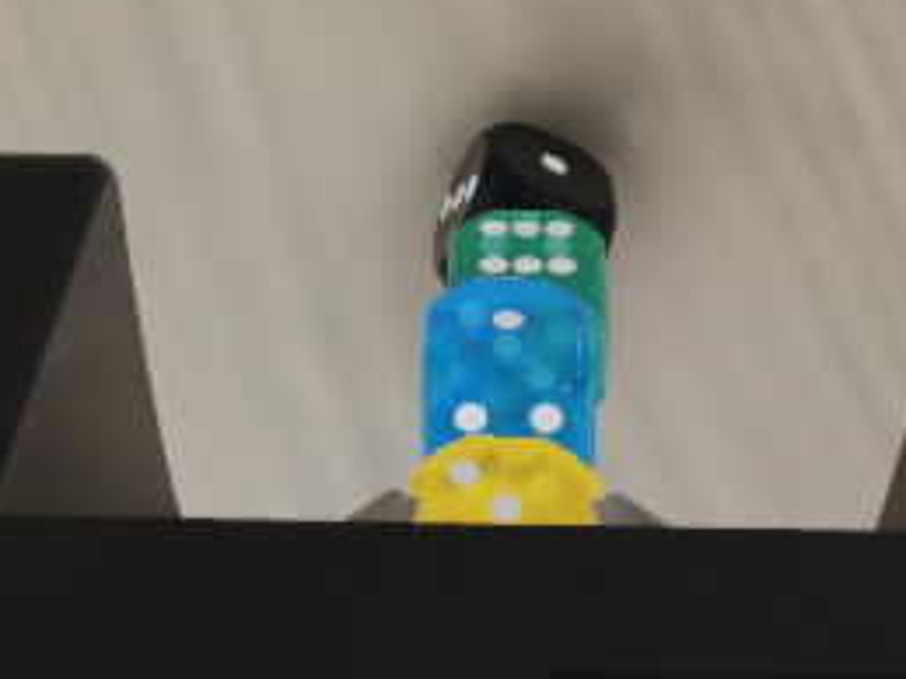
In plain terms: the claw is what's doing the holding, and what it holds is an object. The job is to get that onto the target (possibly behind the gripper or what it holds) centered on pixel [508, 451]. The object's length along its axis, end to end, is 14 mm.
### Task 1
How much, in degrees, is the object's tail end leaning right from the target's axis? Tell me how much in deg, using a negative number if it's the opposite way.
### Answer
-1
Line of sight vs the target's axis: 36°
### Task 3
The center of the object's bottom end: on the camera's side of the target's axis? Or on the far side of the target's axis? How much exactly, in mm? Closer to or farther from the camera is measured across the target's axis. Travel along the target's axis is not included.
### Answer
2 mm to the camera's side
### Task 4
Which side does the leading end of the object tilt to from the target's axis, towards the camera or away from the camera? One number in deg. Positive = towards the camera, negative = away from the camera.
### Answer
13
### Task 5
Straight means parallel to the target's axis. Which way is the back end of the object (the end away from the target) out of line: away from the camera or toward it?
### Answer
Away from the camera
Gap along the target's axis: 7 mm
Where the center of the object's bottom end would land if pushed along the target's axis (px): [502, 431]
